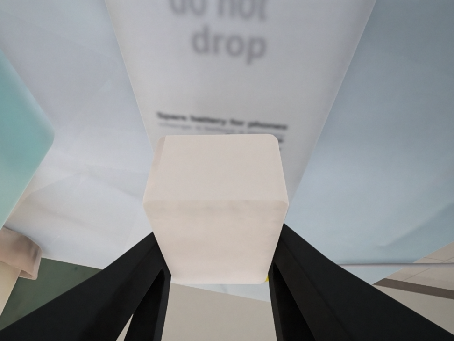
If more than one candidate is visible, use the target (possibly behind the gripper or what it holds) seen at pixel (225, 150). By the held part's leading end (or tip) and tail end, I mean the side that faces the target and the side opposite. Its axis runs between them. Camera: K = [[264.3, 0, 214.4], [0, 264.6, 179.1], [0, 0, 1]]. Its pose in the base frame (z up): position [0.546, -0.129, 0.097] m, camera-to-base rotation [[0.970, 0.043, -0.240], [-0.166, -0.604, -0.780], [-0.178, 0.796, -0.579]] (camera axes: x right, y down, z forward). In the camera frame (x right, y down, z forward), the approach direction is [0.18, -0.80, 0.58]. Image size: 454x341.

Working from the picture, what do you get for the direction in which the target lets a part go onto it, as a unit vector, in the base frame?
[0.00, 0.00, -1.00]
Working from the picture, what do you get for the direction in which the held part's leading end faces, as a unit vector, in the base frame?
[-0.16, -0.03, -0.99]
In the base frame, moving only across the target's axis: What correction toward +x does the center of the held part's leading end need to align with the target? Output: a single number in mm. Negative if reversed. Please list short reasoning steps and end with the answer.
Move to the right ≈ -0.3 mm, along [0.96, -0.27, 0.00]
Move away from the viewer ≈ 0.5 mm, along [-0.27, -0.96, 0.00]
x: -0.3 × 0.96 + 0.5 × -0.27 = -0.4 mm
Final answer: -0.4
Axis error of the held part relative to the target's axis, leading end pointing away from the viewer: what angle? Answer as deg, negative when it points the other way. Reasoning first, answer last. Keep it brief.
If it were straight, the held part would be seen about 57° from end-on
It's seen about 53° from end-on
Its tail end leans 57 - 53 = 4° toward the viewer, so its leading end points away from the viewer
Final answer: 4
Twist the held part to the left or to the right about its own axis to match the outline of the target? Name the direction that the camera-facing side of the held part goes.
Right
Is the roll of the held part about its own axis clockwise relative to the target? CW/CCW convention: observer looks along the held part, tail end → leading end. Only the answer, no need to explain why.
No
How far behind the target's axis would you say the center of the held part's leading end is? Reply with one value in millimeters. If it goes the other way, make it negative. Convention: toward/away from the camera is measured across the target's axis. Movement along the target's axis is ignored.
-0.5
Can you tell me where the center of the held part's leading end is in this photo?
(217, 192)
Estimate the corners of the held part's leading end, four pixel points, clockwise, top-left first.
(152, 132), (278, 130), (260, 229), (180, 229)
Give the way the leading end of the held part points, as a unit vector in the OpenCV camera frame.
[0.03, -0.77, 0.63]
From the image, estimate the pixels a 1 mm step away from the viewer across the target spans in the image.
1.7
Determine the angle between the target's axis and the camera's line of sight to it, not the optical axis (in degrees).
48 degrees
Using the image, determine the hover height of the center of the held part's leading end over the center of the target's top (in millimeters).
20.0 mm
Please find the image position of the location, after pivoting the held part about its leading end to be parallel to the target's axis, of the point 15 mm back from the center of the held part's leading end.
(209, 231)
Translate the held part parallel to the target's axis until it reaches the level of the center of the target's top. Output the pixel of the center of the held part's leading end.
(226, 149)
